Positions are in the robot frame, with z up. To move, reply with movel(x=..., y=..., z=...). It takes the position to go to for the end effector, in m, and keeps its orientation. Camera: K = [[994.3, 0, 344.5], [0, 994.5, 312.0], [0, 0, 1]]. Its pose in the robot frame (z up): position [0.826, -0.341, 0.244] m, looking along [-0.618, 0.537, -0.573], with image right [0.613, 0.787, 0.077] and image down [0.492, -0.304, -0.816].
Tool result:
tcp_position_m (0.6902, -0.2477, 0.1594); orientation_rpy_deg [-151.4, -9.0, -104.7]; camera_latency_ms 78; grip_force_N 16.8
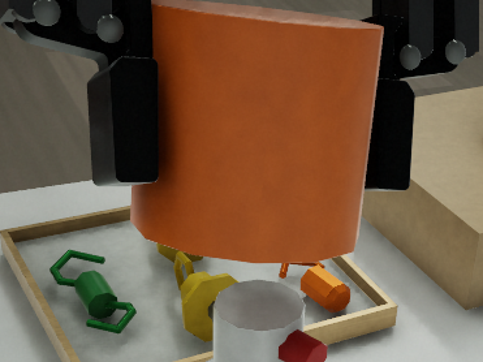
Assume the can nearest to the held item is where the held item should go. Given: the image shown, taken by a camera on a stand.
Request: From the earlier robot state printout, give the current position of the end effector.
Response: (0.6902, -0.2477, 0.1594)
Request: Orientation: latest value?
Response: [-151.4, -9.0, -104.7]
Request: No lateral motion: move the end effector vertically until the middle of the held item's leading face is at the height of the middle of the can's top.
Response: movel(x=0.6902, y=-0.2477, z=0.1413)
